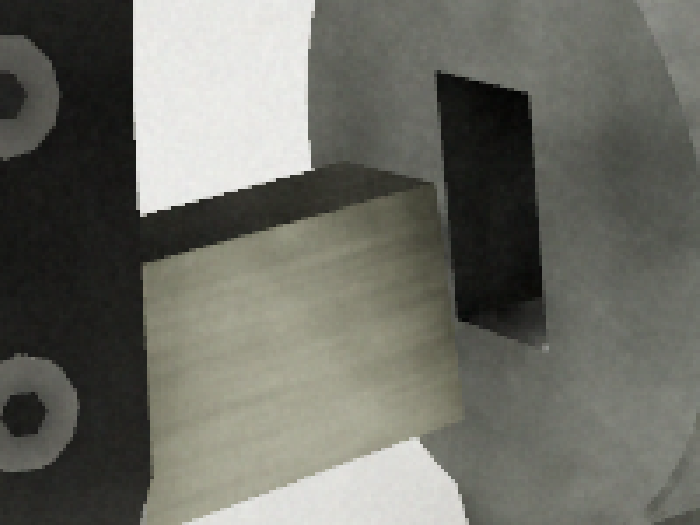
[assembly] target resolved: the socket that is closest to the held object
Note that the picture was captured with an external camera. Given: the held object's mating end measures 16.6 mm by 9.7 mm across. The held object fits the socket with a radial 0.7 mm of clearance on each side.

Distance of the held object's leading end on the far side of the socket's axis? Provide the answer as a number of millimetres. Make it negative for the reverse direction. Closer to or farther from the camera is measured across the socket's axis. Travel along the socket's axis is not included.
1.3
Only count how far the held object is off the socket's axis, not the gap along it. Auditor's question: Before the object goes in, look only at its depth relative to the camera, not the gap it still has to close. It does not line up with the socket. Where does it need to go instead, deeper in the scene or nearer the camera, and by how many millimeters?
Nearer the camera, 1.3 mm
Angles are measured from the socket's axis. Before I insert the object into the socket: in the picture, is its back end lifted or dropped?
Dropped
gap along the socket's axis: 7.3 mm
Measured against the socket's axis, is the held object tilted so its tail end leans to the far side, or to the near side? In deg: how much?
3° to the near side
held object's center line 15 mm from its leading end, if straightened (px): (214, 337)
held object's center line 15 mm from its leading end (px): (223, 349)
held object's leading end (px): (409, 290)
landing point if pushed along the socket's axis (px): (495, 269)
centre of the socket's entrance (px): (491, 211)
